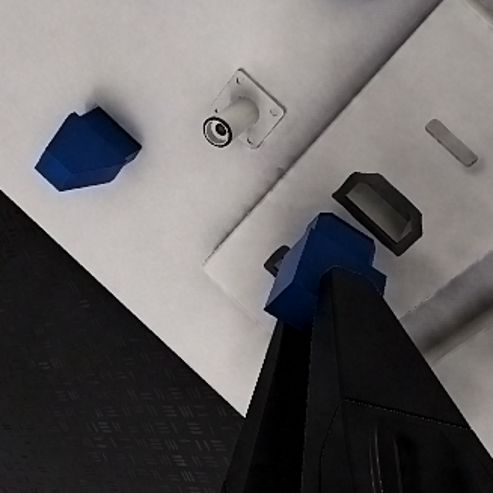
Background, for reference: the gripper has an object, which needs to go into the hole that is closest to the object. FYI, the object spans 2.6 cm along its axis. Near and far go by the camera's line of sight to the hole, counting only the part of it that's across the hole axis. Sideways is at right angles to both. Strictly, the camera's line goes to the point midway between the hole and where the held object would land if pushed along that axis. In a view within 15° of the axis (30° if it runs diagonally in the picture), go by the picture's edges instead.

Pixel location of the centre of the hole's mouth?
[381, 210]

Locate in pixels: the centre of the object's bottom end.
[343, 235]

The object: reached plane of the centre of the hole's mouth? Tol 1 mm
No

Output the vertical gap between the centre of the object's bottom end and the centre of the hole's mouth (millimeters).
11.9 mm

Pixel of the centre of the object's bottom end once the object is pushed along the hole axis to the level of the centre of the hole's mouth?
[360, 210]

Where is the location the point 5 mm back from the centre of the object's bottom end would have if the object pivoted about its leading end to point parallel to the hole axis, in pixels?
[336, 246]

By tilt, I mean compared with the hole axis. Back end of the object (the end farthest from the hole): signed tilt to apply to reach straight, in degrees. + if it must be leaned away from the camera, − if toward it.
-4°

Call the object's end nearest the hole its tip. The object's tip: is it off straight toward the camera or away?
Toward, by 4°.

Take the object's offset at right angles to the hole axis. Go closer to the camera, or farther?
Closer.

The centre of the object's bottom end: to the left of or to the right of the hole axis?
Left

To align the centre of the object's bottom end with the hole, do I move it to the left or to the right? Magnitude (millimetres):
Right, 4.7 mm

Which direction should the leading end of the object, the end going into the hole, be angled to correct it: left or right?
right

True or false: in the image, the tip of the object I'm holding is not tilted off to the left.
False
